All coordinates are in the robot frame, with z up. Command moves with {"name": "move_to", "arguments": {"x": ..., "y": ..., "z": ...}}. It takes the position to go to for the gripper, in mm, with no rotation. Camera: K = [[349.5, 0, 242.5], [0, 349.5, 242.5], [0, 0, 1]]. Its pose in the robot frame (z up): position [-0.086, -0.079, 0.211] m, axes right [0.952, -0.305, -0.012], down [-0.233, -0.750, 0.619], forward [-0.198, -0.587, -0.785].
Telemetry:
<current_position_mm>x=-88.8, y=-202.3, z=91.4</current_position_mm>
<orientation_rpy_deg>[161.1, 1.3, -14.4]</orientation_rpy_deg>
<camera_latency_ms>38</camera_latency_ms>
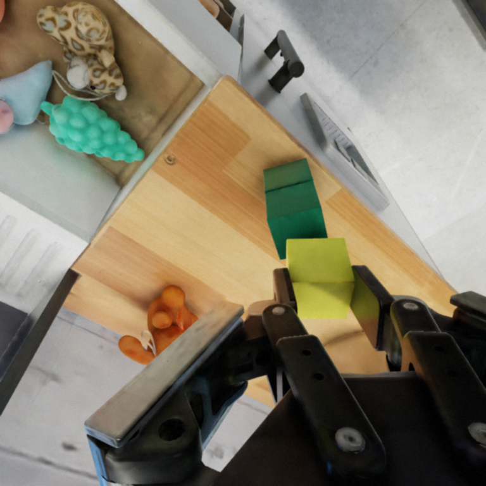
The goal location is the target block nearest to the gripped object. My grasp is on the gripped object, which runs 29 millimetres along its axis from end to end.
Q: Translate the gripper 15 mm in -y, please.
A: {"name": "move_to", "arguments": {"x": -88.8, "y": -217.3, "z": 91.4}}
